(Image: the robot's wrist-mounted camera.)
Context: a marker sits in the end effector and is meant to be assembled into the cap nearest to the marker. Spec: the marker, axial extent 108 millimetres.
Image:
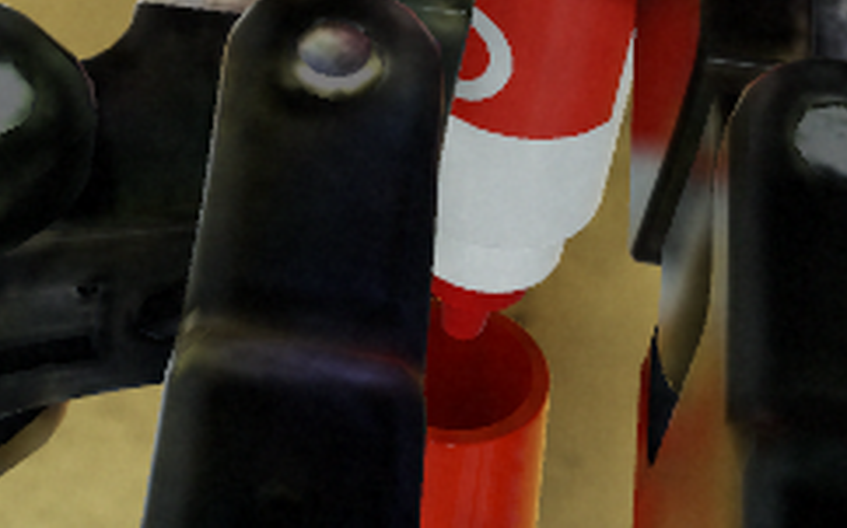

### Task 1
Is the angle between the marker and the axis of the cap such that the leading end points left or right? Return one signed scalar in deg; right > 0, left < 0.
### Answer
-4
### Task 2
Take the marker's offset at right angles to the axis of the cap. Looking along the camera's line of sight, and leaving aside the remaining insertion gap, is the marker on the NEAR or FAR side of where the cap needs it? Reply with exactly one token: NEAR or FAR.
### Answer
NEAR
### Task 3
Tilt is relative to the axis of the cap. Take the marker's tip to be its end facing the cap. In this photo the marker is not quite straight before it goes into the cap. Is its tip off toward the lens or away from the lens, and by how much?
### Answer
Away from the lens, 2°
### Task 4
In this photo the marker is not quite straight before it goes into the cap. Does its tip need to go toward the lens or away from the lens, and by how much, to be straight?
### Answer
Toward the lens, 2°
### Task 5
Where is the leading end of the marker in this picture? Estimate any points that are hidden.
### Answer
(462, 324)
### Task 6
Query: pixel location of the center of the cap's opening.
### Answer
(449, 367)
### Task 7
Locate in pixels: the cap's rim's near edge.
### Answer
(442, 429)
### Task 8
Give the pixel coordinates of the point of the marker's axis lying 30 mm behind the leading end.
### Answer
(524, 32)
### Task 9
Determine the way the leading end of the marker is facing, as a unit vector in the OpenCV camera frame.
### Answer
[-0.13, 0.85, 0.51]
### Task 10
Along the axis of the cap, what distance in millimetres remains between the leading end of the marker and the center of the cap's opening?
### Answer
6.9 mm
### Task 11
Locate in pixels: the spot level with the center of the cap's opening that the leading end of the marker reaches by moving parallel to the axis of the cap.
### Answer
(454, 388)
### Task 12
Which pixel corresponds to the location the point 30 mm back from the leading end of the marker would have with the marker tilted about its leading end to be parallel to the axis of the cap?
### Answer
(498, 20)
